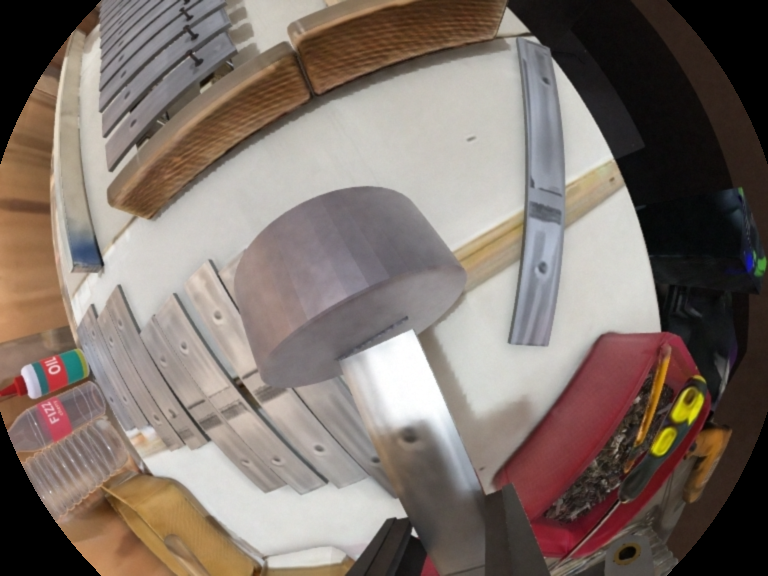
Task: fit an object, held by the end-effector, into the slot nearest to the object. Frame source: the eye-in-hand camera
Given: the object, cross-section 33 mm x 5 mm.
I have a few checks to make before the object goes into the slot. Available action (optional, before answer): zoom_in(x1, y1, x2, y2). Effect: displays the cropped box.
zoom_in(270, 256, 590, 576)
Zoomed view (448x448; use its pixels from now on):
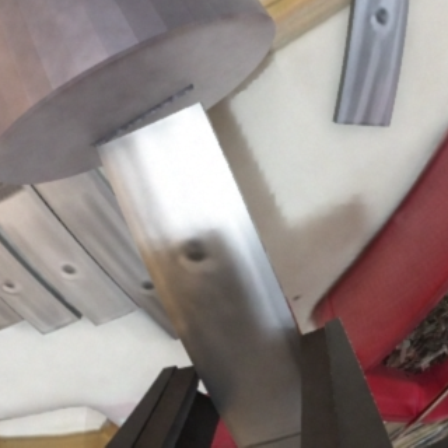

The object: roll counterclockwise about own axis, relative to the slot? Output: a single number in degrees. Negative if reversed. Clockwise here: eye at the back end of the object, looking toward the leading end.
1

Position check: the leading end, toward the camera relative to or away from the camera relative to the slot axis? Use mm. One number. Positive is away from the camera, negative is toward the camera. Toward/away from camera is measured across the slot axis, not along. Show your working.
Leading end at (148, 126), slot at (141, 117)
Gap along the axis ≈ 3.1 mm
Pushed straight in, it lands at (143, 116)
Its miss has a component of 0.5 px away from the camera
Scale that way ≈ 0.87 px/mm
Offset = 0.5 / 0.87 = 0.6 mm
Answer: 0.6

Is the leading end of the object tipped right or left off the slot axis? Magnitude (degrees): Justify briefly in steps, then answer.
Leading end at (148, 126)
50 mm back along its center line: (216, 284)
If it were straight, that would be at (235, 280)
The difference has a component of 19.2 px left
At about 3.64 px/mm, that's 19.2 / 3.64 = 5.3 mm
Its back end leans asin(5.3 / 50) = 6° that way, so its leading end points right
Answer: 6° right

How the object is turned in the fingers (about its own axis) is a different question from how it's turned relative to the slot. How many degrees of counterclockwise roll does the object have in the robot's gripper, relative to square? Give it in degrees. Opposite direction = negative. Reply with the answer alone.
-5

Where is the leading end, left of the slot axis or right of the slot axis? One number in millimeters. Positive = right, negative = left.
0.4

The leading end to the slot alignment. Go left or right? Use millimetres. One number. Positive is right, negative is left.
-0.4

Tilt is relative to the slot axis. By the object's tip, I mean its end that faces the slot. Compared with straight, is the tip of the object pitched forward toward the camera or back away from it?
The tip is pitched forward toward the camera.

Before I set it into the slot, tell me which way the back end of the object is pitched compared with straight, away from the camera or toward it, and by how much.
Away from the camera by 6°

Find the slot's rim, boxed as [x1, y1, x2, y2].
[87, 83, 195, 146]

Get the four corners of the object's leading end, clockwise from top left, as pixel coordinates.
(95, 147), (200, 101), (202, 103), (101, 147)

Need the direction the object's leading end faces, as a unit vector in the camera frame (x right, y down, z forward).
[-0.38, -0.88, 0.29]
